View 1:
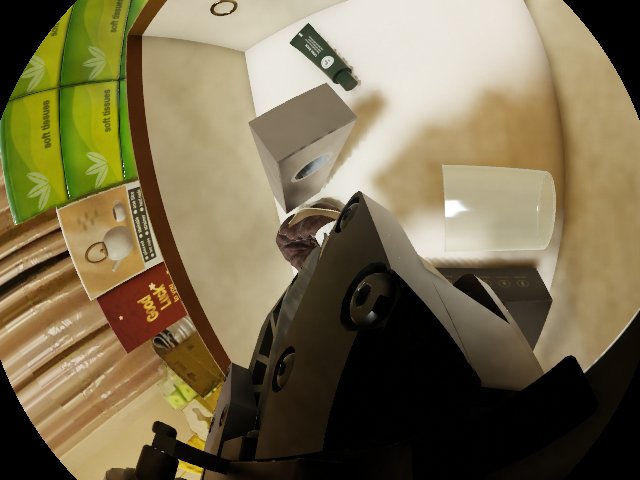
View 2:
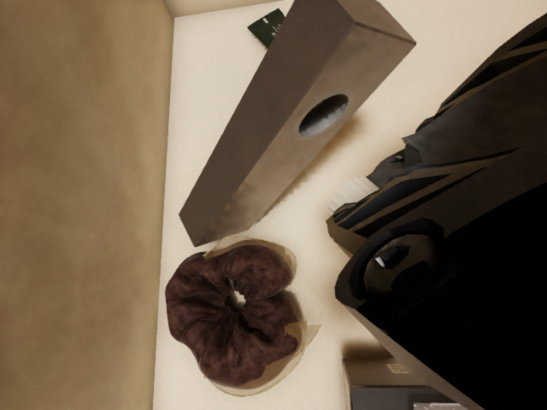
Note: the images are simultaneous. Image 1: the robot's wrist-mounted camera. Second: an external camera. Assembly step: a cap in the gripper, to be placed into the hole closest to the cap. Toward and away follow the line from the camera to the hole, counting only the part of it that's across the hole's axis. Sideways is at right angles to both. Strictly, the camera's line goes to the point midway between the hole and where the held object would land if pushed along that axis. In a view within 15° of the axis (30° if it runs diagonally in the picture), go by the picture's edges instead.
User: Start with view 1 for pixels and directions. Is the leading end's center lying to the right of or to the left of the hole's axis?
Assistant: left

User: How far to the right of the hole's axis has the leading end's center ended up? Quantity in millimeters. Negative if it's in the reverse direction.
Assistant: -9.4

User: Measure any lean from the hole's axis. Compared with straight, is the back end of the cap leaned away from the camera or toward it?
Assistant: Toward the camera

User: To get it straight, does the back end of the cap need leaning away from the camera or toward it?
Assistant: Away from the camera

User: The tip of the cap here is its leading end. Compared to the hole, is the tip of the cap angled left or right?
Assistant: Right.

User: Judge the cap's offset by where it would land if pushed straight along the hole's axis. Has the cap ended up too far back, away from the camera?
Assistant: Yes

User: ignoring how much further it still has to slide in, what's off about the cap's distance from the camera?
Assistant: it's too far
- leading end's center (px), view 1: [331, 230]
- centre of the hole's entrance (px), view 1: [312, 167]
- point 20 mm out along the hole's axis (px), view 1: [338, 203]
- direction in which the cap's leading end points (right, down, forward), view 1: [-0.41, -0.82, 0.39]
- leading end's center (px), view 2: [349, 200]
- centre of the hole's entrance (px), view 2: [323, 116]
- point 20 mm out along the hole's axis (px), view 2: [359, 165]
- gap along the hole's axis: 27.9 mm
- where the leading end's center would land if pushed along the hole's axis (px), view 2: [298, 126]
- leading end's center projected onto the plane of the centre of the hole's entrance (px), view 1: [295, 180]

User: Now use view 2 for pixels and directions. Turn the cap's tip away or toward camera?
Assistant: toward

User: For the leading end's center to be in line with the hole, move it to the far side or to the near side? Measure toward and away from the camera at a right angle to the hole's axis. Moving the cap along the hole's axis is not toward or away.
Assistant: far side

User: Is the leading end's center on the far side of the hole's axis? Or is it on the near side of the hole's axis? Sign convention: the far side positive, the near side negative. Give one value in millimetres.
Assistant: -5.4
